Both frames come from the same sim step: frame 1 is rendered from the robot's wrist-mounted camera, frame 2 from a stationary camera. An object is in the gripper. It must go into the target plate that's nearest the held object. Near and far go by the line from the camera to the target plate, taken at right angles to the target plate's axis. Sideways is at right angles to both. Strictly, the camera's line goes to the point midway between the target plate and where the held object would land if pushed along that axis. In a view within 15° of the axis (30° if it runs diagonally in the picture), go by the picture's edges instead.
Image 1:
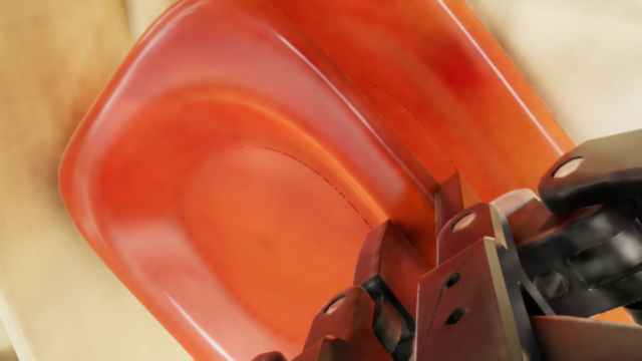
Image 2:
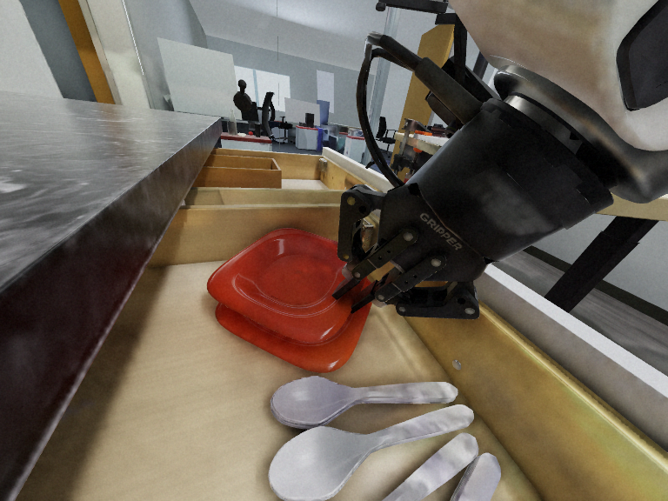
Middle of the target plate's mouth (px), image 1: (336, 210)
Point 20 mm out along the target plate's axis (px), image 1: (304, 242)
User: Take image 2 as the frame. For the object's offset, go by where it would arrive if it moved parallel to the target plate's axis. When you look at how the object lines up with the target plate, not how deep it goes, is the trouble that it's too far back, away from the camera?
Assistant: Yes
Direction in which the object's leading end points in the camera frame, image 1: [0.49, -0.54, 0.69]
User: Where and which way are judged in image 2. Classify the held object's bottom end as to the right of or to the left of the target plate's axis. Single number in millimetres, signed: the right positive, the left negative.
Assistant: -8.9
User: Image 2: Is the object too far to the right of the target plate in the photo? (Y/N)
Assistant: N
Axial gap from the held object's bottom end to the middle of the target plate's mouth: 20.3 mm
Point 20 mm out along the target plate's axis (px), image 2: (305, 280)
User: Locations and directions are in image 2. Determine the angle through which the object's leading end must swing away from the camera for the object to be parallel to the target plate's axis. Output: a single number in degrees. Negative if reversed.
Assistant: -4
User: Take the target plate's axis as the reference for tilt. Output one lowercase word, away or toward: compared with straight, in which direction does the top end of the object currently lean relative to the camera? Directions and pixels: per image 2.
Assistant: toward
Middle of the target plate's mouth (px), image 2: (304, 292)
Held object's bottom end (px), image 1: (285, 252)
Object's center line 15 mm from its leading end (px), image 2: (297, 267)
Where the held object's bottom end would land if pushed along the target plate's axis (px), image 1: (318, 220)
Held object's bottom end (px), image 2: (297, 276)
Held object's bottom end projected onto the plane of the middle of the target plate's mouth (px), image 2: (296, 289)
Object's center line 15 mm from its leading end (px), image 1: (260, 281)
